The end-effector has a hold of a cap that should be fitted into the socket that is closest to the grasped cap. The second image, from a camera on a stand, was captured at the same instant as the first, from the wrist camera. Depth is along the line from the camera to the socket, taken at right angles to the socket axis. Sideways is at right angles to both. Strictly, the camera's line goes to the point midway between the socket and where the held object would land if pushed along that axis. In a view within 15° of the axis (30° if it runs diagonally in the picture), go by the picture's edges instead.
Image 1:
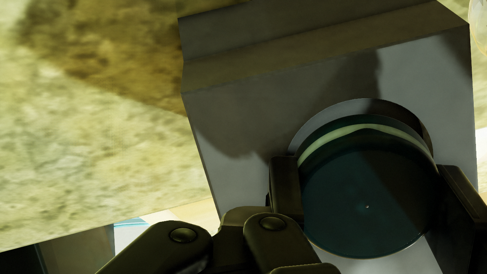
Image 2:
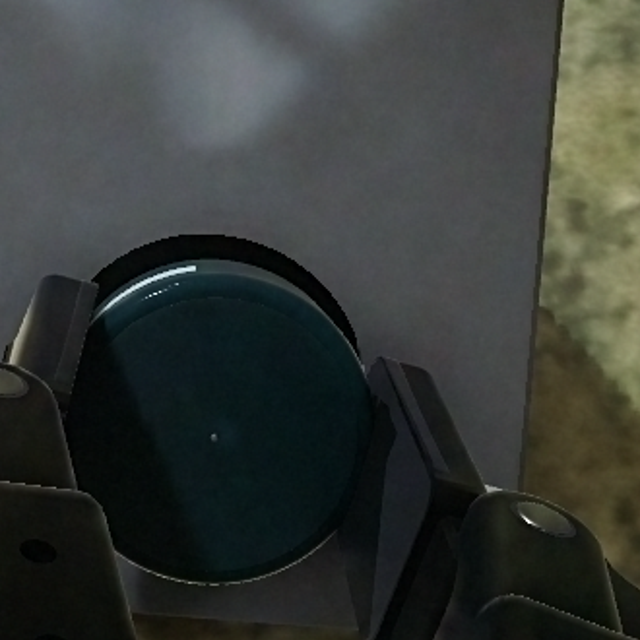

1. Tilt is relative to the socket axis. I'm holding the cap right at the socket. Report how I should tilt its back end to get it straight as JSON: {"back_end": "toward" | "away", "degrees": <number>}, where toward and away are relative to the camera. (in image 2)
{"back_end": "away", "degrees": 3}

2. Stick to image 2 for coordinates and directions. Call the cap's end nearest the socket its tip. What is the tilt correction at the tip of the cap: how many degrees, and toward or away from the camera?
3° toward the camera

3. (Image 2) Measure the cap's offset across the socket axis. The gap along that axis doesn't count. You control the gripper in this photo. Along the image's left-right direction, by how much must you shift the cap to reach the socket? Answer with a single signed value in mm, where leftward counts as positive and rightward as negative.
+0.7 mm

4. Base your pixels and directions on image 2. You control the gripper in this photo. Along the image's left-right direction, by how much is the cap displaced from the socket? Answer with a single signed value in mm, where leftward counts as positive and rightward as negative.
-0.7 mm

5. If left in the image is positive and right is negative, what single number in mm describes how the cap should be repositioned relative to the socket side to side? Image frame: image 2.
+0.7 mm

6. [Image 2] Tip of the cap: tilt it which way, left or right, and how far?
6° to the right

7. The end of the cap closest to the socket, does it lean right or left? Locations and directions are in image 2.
It leans left.
